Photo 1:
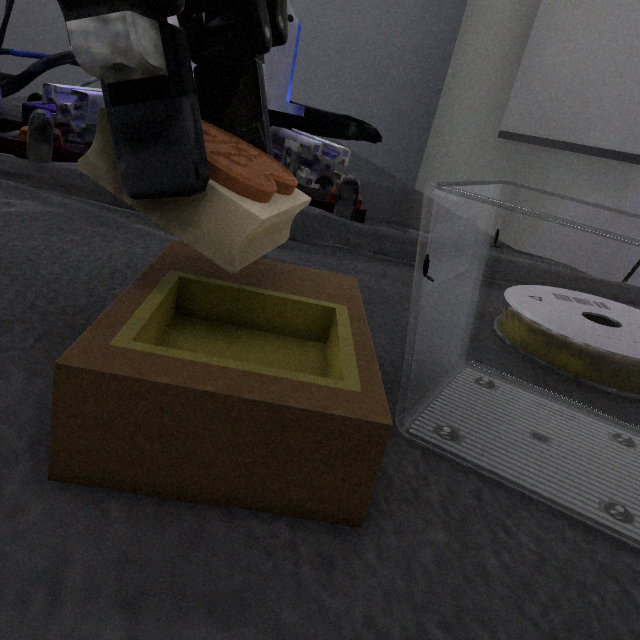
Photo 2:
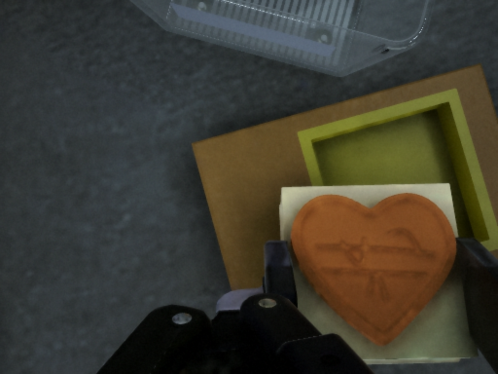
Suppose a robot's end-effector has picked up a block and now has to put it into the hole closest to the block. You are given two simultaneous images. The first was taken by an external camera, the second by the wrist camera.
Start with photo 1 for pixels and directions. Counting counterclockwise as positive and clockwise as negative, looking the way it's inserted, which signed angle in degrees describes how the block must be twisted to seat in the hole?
14°
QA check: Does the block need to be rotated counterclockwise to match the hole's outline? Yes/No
Yes
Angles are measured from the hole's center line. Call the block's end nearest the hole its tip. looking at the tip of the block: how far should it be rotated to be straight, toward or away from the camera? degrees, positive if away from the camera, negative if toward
-7°
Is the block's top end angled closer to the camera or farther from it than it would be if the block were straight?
It's angled closer to the camera.
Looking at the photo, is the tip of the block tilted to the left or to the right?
To the left.
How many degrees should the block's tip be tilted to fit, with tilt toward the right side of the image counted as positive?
18°
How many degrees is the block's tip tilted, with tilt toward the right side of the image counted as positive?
-18°
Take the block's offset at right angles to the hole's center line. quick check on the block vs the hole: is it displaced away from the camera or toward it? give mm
away from the camera, 28 mm
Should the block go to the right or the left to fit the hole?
It should go to the right.
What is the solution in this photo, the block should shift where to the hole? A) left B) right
B
